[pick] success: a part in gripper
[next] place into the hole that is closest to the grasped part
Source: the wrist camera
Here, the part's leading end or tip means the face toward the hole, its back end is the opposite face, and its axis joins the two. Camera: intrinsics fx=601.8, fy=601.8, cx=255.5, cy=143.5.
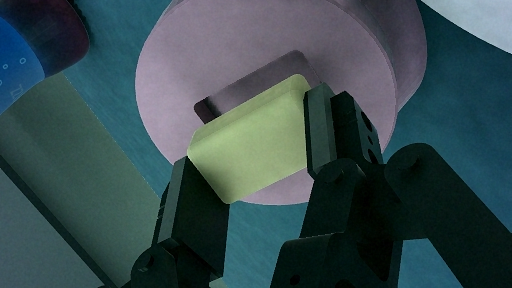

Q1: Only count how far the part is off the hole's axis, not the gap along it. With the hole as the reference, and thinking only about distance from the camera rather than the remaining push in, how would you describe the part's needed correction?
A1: Further from the camera
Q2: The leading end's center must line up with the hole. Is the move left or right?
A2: left
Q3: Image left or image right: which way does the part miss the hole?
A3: Image right
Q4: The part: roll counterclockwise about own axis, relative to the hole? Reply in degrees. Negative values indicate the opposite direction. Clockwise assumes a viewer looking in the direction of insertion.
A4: 0
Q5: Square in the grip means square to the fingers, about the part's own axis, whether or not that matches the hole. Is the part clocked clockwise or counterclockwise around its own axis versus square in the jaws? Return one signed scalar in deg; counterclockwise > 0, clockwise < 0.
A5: 0
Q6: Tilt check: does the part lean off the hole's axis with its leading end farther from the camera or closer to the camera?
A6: farther
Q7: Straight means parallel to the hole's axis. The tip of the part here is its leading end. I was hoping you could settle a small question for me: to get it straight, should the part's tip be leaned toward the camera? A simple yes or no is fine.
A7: Yes
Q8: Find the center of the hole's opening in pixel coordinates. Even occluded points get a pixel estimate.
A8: (263, 107)
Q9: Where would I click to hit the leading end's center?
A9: (264, 129)
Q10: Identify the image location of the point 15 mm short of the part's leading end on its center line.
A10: (259, 153)
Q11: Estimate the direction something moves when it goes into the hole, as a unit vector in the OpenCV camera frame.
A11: [0.13, -0.59, 0.80]
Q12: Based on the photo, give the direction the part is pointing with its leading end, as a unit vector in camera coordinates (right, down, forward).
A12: [0.12, -0.53, 0.84]
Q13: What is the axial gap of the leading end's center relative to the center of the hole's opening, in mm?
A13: 15 mm
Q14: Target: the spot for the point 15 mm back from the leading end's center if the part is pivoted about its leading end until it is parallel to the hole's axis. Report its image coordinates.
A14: (258, 157)
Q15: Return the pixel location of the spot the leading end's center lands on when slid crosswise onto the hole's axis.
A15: (257, 132)
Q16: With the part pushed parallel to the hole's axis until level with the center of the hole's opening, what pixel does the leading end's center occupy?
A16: (269, 104)
